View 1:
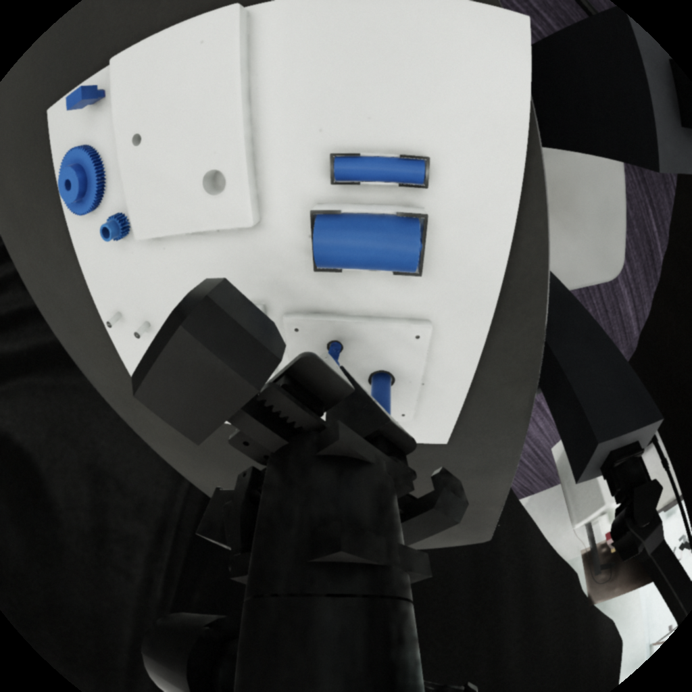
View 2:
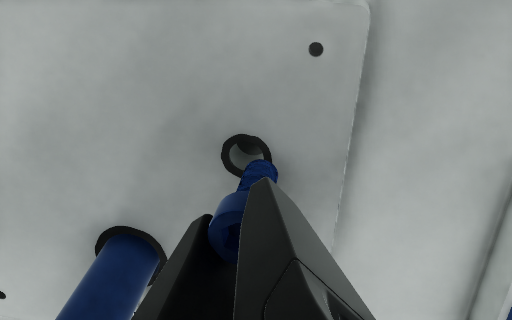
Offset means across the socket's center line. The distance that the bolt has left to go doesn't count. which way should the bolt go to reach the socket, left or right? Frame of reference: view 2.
left
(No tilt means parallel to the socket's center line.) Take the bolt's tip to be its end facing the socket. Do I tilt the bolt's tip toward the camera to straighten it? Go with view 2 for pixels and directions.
Yes.
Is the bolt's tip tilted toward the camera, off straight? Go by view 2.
No.
